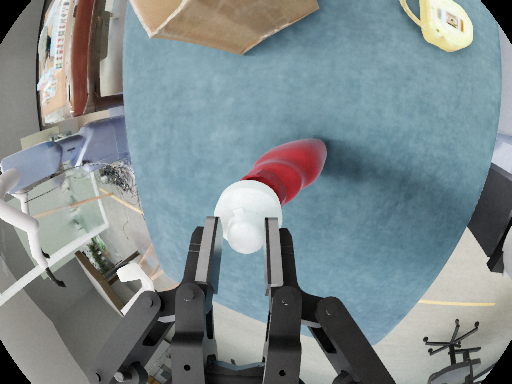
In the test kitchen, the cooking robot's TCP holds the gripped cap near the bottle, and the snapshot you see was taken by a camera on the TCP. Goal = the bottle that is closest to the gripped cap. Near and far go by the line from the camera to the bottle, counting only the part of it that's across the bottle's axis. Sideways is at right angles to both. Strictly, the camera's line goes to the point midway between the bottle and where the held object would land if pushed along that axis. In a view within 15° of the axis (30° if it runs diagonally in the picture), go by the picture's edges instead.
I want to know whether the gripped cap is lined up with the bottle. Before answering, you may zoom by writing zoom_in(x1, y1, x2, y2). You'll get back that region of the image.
zoom_in(180, 150, 330, 300)
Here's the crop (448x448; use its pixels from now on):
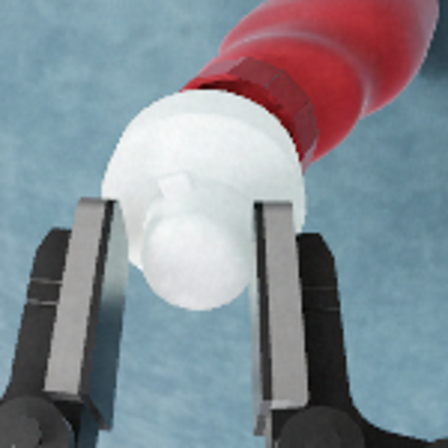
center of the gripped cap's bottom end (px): (206, 177)
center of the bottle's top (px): (229, 146)
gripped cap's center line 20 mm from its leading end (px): (201, 224)
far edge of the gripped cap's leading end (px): (156, 240)
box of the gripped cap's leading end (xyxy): [114, 89, 299, 254]
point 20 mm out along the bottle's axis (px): (191, 186)
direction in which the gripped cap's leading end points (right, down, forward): [0.02, -0.38, 0.92]
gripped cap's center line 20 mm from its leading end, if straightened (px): (162, 223)
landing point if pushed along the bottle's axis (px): (227, 155)
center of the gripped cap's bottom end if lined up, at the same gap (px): (208, 168)
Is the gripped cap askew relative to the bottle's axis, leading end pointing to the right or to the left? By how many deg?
left, 16 deg
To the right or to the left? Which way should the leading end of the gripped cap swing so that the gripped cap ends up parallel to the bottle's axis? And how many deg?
right, 16 deg
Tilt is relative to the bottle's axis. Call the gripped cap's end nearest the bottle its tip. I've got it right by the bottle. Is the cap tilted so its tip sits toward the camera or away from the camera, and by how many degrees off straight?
Tip away from the camera, 16°
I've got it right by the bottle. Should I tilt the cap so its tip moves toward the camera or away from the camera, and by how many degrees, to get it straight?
Tip toward the camera, 16°
